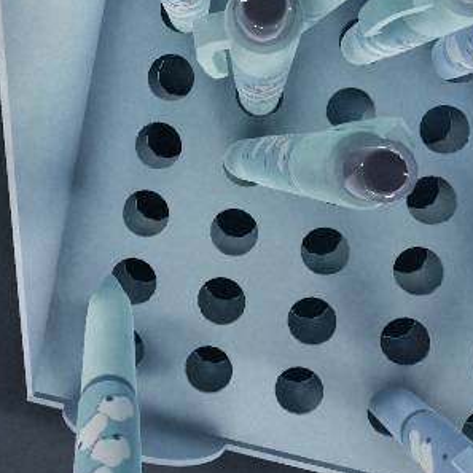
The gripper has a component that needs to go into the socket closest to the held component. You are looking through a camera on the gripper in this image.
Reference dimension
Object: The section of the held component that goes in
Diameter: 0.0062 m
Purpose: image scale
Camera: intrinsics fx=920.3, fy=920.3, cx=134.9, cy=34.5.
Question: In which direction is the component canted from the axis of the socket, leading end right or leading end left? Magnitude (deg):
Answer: Left, 10.1 degrees
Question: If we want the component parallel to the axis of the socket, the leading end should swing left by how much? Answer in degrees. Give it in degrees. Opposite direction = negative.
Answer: -10.1
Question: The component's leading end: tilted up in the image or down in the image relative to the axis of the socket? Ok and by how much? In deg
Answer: Up, 11.8 degrees
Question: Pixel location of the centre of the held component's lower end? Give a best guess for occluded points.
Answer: (110, 278)
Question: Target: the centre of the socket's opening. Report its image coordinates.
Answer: (133, 281)
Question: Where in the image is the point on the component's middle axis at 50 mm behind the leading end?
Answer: (108, 400)
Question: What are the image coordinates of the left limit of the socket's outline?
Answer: (109, 280)
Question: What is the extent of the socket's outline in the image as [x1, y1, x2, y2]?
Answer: [110, 257, 156, 304]
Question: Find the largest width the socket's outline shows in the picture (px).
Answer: 48 px
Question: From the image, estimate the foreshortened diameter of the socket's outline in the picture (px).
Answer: 46 px
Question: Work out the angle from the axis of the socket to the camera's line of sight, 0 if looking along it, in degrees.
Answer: 16.6 degrees
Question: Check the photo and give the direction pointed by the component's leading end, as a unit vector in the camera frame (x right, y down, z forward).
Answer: [-0.02, -0.19, 0.98]
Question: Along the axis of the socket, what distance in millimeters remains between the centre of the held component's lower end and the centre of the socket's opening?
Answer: 10.9 mm
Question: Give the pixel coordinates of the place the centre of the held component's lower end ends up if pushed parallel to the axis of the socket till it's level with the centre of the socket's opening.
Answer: (118, 267)
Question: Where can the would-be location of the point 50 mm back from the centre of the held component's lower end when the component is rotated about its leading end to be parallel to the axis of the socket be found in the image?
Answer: (59, 344)
